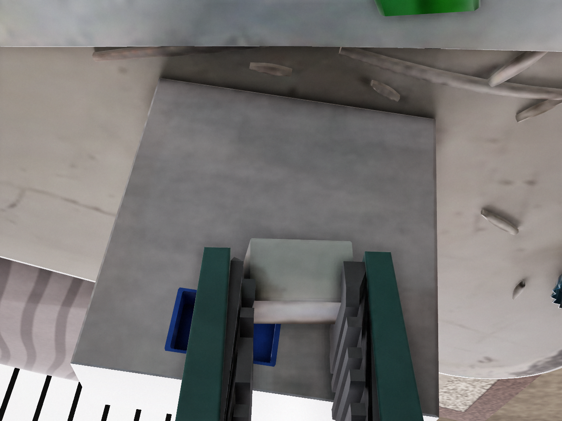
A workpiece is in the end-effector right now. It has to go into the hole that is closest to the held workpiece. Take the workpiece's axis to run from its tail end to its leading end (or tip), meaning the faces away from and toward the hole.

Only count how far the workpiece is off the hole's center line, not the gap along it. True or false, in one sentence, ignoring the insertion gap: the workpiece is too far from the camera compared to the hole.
False, it is not too far from the camera.
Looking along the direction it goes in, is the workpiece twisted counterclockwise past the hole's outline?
Yes.
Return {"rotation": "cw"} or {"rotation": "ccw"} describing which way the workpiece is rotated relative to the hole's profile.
{"rotation": "ccw"}
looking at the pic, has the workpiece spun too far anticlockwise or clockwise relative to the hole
anticlockwise
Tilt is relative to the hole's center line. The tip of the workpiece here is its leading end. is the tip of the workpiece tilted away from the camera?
yes
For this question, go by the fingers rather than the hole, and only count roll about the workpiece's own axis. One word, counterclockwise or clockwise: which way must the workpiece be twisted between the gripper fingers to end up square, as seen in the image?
clockwise
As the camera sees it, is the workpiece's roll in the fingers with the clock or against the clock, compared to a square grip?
against the clock
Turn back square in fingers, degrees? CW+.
+2°
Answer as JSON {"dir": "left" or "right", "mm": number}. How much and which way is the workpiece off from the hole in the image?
{"dir": "right", "mm": 11.9}
